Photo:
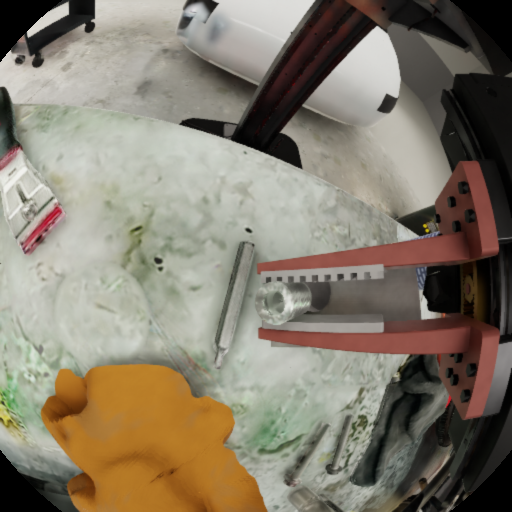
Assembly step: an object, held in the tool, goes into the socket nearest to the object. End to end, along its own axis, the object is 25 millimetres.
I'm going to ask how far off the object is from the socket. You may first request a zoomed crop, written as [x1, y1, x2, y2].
[230, 220, 370, 360]
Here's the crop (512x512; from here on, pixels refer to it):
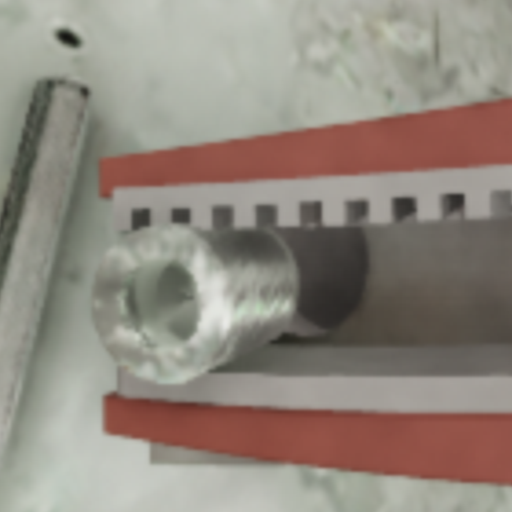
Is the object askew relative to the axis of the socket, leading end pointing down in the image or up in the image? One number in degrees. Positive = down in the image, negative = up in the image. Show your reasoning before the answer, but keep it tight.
Leading end at [247, 285]
20 mm back along its center line: [182, 300]
If it were straight, that would be at [157, 279]
The difference has a component of 17.8 px down in the image
At about 10.93 px/mm, that's 17.8 / 10.93 = 1.6 mm
Its back end leans asin(1.6 / 20) = 5° that way, so its leading end points up in the image
Final answer: -5
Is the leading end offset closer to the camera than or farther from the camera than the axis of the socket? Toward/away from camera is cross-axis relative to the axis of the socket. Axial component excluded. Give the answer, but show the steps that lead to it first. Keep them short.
Leading end at [247, 285], socket at [305, 262]
Gap along the axis ≈ 12.1 mm
Pushed straight in, it lands at [286, 287]
Its miss has a component of 16.6 px farther from the camera
Scale that way ≈ 7.35 px/mm
Offset = 16.6 / 7.35 = 2.3 mm
Final answer: Farther
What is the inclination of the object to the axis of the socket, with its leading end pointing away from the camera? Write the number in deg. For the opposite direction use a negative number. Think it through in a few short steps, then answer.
If it were straight, the object would be seen about 24° from end-on
It's seen about 17° from end-on
Its back end leans 24 - 17 = 7° closer to the camera, so its leading end points farther from the camera
Final answer: 7
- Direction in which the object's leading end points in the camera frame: [0.46, 0.11, 0.88]
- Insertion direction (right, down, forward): [0.57, 0.19, 0.80]
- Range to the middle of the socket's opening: 10.3 cm
